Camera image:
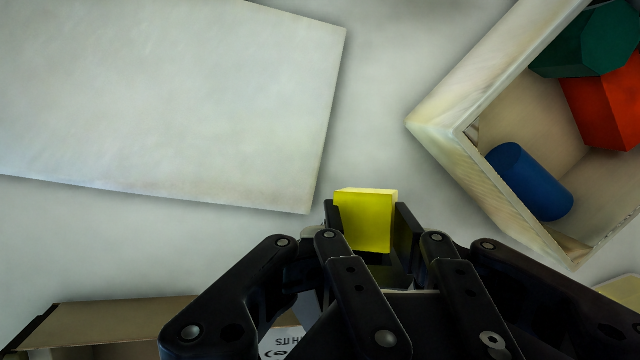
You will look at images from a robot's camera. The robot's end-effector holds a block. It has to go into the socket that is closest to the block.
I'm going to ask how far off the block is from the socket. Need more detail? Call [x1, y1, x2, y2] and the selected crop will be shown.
[290, 170, 450, 330]
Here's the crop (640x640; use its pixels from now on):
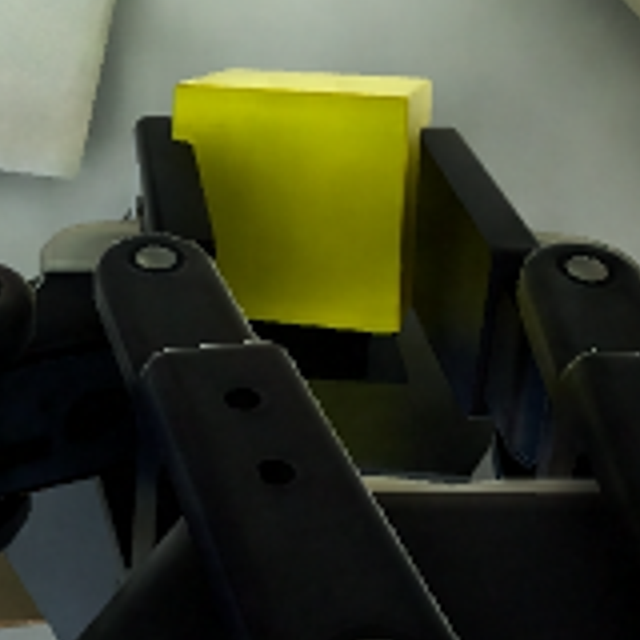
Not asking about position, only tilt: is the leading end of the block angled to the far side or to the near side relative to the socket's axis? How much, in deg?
12° to the near side
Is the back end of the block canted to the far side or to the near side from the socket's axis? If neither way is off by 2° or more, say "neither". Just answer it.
Far side
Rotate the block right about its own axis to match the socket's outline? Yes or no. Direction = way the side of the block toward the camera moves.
Yes
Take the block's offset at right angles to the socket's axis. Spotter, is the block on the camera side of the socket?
Yes
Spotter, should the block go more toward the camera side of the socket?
No
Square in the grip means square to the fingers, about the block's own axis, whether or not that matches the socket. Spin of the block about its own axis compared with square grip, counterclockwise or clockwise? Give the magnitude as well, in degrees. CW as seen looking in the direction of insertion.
22° clockwise
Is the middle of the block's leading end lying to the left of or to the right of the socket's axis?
Right
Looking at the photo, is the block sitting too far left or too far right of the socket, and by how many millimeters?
Too far right, 3.2 mm
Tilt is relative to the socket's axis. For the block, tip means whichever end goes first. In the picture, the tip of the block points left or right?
right
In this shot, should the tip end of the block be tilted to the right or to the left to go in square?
It should be tilted to the left.
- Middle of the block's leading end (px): (301, 295)
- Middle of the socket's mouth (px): (276, 316)
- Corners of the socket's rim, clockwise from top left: (161, 258), (376, 272), (413, 387), (155, 369)
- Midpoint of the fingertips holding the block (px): (287, 182)
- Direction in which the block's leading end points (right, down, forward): [-0.03, 1.00, 0.06]
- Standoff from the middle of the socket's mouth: 6.7 mm
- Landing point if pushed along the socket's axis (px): (297, 339)
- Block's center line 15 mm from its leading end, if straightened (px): (311, 193)
